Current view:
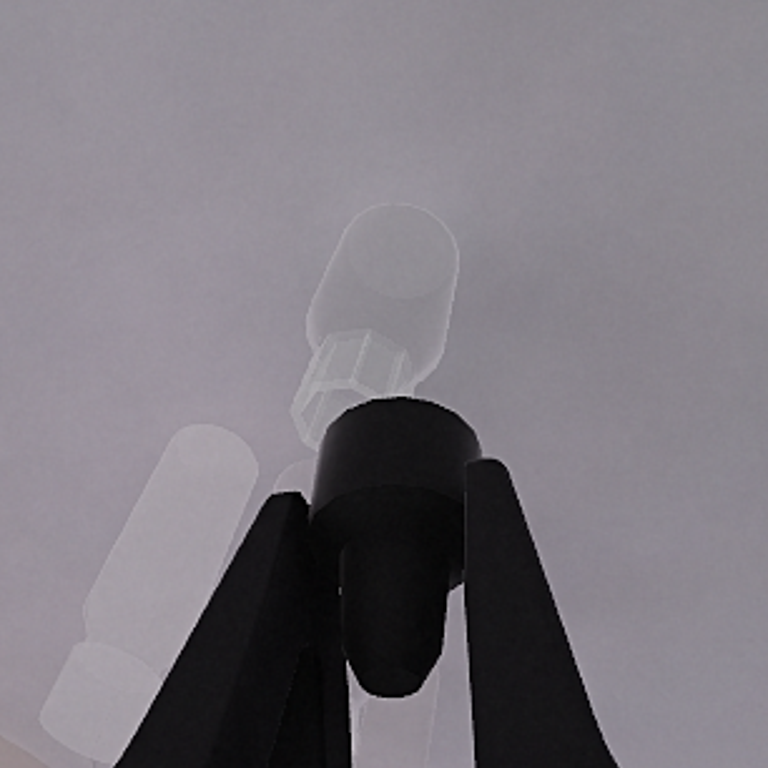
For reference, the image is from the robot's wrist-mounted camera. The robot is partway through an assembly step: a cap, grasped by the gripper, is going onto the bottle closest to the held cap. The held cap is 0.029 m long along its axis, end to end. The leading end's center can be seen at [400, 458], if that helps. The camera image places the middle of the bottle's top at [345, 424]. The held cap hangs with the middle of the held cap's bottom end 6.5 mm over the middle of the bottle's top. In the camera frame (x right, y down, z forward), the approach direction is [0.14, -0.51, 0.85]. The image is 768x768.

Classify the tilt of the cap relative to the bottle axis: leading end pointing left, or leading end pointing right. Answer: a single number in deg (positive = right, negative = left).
-6
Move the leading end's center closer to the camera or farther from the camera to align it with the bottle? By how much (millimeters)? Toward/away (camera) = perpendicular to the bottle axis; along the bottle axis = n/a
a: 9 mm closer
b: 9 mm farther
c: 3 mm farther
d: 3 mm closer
c
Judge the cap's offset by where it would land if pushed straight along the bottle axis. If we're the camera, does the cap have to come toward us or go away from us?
away from us
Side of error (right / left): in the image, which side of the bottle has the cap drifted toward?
Right
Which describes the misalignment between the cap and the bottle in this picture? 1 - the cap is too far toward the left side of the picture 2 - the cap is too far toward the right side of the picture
2
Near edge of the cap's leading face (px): [419, 397]
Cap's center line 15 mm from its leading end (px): [394, 561]
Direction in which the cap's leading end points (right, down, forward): [0.04, -0.53, 0.85]
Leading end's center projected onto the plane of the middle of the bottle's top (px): [408, 421]
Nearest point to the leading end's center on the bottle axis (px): [333, 460]
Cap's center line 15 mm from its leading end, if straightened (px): [378, 559]
